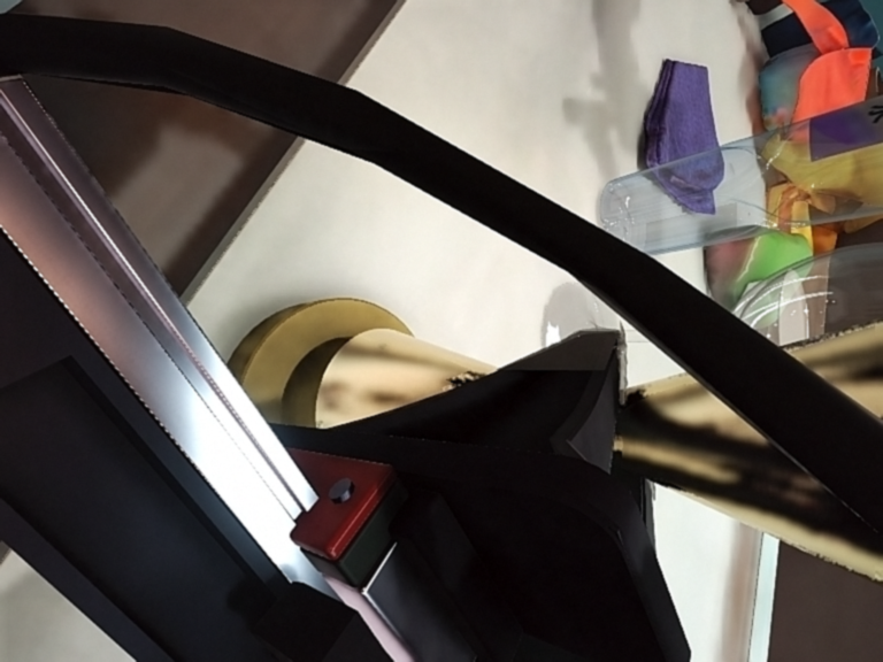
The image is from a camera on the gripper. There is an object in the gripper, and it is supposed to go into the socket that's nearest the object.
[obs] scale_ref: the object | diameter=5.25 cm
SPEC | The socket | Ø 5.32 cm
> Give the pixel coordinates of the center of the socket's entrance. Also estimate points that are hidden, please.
[350, 407]

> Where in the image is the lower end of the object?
[385, 407]

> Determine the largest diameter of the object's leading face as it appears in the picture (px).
163

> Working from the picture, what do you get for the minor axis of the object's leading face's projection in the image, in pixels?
122

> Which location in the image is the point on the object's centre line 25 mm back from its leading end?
[440, 412]

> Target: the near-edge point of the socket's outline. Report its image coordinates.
[282, 396]

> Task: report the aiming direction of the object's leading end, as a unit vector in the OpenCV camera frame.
[-0.74, 0.06, 0.67]

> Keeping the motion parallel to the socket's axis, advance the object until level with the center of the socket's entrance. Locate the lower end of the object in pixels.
[347, 401]

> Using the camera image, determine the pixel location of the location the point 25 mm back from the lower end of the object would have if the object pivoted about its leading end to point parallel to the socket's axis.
[434, 415]

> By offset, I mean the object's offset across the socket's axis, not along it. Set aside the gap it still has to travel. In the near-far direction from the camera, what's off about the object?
It's too near the camera.

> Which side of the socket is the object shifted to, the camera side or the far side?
The camera side, 1.8 mm.

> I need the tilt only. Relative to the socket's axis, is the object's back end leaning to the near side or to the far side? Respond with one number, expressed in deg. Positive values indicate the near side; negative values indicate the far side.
-5
